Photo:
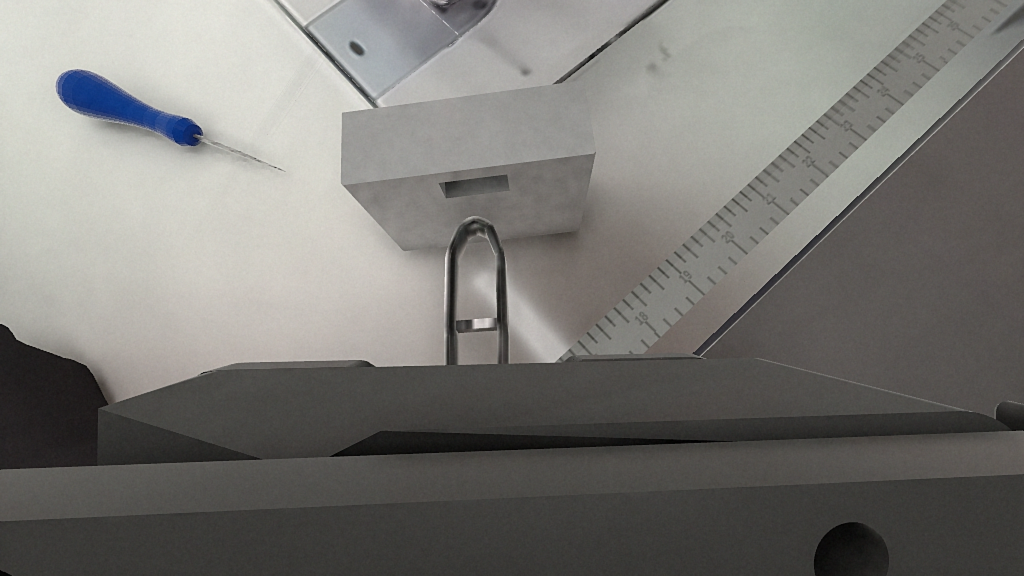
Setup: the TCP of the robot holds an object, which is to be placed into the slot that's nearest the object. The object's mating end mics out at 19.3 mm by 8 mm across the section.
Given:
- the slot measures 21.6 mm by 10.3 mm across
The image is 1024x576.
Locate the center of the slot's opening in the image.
[475, 186]

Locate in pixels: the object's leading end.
[476, 221]

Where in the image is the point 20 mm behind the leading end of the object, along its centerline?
[475, 274]

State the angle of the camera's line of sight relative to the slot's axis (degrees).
60

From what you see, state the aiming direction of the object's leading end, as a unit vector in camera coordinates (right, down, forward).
[-0.02, -0.93, 0.38]

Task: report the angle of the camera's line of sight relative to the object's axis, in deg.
59

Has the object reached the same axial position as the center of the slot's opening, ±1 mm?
No

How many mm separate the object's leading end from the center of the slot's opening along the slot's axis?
6.7 mm

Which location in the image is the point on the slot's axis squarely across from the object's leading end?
[476, 205]

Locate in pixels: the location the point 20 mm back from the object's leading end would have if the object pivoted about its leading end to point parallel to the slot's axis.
[481, 276]

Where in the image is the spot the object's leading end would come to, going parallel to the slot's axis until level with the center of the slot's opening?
[475, 204]

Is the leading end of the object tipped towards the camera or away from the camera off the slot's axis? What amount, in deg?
6° away

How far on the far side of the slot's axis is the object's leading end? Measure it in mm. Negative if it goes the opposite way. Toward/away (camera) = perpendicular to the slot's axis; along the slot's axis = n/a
12.1

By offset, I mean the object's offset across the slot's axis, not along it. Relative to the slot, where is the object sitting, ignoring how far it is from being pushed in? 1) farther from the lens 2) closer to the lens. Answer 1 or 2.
1

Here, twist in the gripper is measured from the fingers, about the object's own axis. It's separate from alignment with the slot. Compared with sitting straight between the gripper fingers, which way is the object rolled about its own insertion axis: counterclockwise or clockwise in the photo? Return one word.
counterclockwise

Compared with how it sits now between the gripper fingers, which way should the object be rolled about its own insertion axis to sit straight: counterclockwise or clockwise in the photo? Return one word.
clockwise

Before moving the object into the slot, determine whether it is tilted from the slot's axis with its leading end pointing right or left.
Right
